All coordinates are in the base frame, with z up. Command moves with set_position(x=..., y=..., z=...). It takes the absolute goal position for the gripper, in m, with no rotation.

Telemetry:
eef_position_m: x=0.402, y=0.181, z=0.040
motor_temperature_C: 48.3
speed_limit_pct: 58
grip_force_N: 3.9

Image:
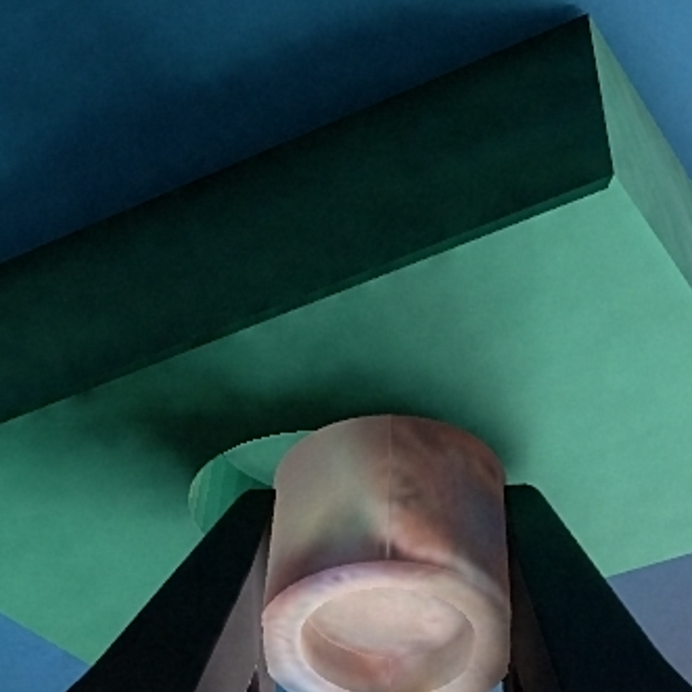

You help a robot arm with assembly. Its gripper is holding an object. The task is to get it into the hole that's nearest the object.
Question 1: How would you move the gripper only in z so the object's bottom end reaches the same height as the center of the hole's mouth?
set_position(x=0.402, y=0.181, z=0.039)
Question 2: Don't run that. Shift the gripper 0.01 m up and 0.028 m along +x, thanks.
set_position(x=0.430, y=0.181, z=0.050)
